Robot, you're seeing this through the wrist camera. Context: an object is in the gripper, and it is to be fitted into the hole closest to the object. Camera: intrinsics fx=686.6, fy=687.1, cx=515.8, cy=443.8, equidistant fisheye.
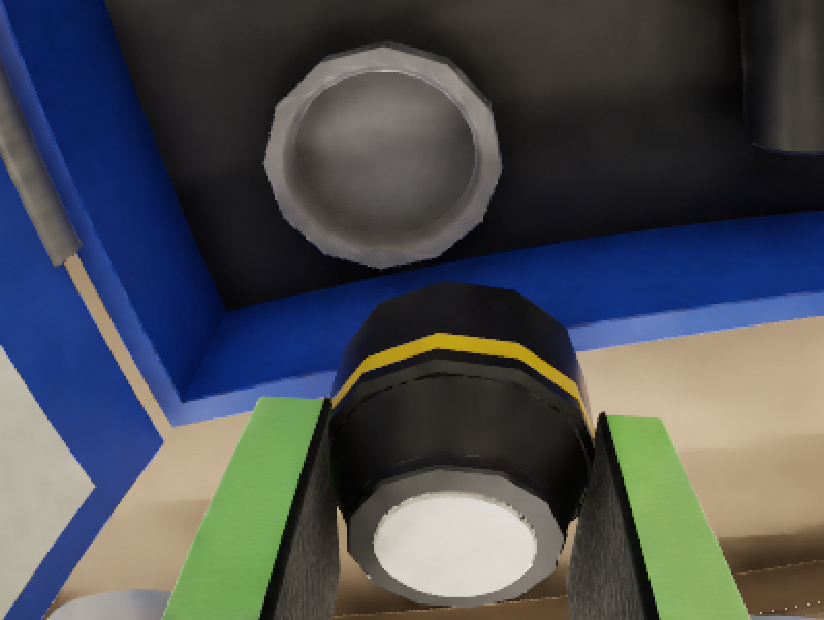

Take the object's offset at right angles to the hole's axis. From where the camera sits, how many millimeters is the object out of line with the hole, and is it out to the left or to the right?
15.3 mm, to the right
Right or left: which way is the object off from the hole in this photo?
It's off to the right.
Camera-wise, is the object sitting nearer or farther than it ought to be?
farther
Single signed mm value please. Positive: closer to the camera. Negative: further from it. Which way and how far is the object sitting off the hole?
-10.2
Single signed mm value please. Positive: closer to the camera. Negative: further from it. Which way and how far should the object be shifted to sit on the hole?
10.2
